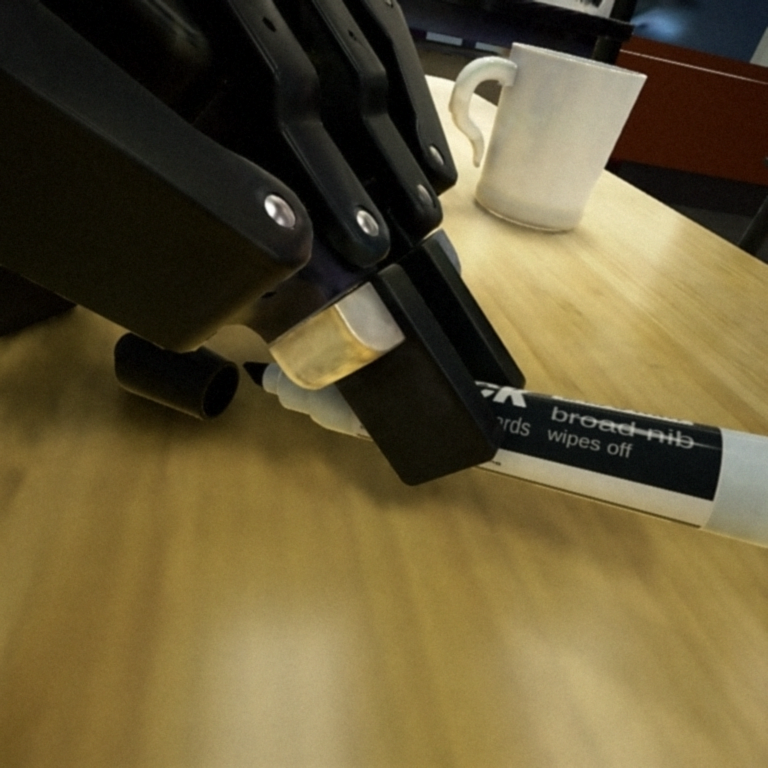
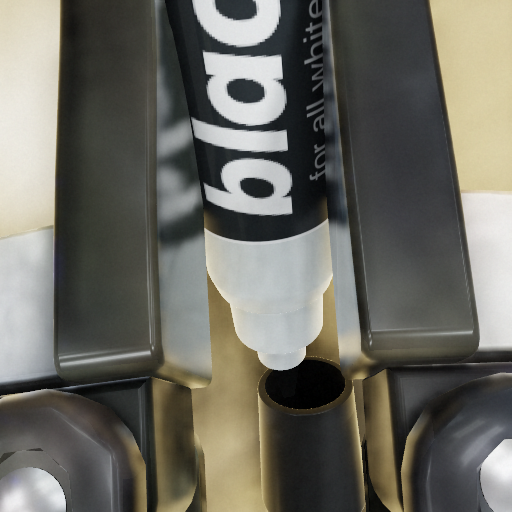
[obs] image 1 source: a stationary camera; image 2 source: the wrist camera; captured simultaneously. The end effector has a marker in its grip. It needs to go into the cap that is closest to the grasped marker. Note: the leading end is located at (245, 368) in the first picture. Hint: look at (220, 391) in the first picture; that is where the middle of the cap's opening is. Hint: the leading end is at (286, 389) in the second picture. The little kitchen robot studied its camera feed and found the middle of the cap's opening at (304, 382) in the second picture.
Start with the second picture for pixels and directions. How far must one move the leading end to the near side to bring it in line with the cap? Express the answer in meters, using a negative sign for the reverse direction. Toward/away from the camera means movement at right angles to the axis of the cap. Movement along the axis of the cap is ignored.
-0.0074

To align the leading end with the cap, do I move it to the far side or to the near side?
Far side

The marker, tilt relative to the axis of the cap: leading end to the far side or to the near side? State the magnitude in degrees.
13 deg to the far side

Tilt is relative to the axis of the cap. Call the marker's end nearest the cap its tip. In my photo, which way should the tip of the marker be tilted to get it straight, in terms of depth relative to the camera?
Toward the camera
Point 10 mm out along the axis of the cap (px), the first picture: (255, 408)
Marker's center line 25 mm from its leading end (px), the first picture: (340, 390)
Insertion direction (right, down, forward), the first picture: [-0.89, -0.38, 0.23]
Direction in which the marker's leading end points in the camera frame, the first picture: [-0.92, -0.20, 0.35]
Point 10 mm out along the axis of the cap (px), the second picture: (300, 330)
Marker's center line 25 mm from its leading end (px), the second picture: (272, 253)
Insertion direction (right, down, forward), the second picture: [0.10, 0.91, 0.40]
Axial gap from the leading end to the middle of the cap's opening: 0.0046 m
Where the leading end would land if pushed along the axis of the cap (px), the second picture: (289, 413)
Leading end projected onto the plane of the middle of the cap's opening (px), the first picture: (229, 361)

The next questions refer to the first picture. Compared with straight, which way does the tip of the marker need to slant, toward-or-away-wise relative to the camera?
Toward the camera

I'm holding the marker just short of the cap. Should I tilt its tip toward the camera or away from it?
Toward the camera.
